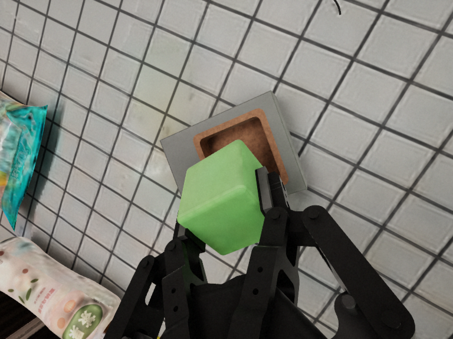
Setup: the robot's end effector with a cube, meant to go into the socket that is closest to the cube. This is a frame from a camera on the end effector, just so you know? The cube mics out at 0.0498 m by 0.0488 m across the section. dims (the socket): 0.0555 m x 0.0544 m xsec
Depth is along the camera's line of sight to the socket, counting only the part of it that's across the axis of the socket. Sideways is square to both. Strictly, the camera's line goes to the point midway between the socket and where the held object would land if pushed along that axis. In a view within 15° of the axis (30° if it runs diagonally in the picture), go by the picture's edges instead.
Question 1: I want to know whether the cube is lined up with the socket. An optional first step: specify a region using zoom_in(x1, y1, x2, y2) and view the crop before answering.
zoom_in(130, 90, 330, 290)
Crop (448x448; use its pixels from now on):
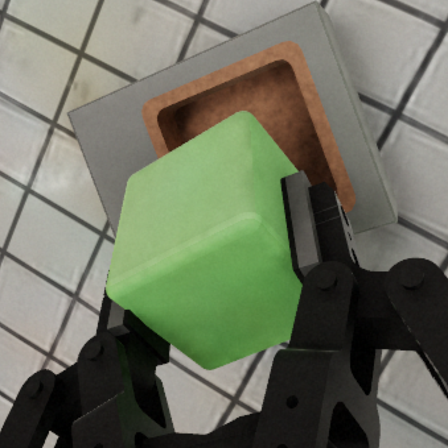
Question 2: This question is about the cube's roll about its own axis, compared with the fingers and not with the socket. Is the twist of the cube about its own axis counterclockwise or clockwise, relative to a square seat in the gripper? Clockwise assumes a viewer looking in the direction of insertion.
counterclockwise
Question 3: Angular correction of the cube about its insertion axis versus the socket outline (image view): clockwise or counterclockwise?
clockwise
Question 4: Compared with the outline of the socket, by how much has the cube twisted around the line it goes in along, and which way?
Anticlockwise, 9°.
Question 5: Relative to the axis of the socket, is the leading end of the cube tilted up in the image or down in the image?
up
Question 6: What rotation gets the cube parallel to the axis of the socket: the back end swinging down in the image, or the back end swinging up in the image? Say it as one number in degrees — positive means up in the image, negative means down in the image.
35
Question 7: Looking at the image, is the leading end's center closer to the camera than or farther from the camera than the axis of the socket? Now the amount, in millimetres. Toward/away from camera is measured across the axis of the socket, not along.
farther, 6 mm
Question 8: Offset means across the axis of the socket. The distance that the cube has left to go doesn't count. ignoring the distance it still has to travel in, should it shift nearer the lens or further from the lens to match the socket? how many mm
nearer the lens, 6 mm
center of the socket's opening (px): (243, 154)
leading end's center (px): (225, 187)
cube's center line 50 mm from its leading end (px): (226, 306)
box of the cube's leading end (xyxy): [127, 104, 321, 254]
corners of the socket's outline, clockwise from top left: (153, 112), (288, 55), (341, 199), (203, 244)
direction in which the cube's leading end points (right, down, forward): [0.01, -0.63, 0.77]
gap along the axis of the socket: 18 mm
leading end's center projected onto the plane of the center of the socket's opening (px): (239, 179)
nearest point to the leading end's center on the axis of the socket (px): (230, 159)
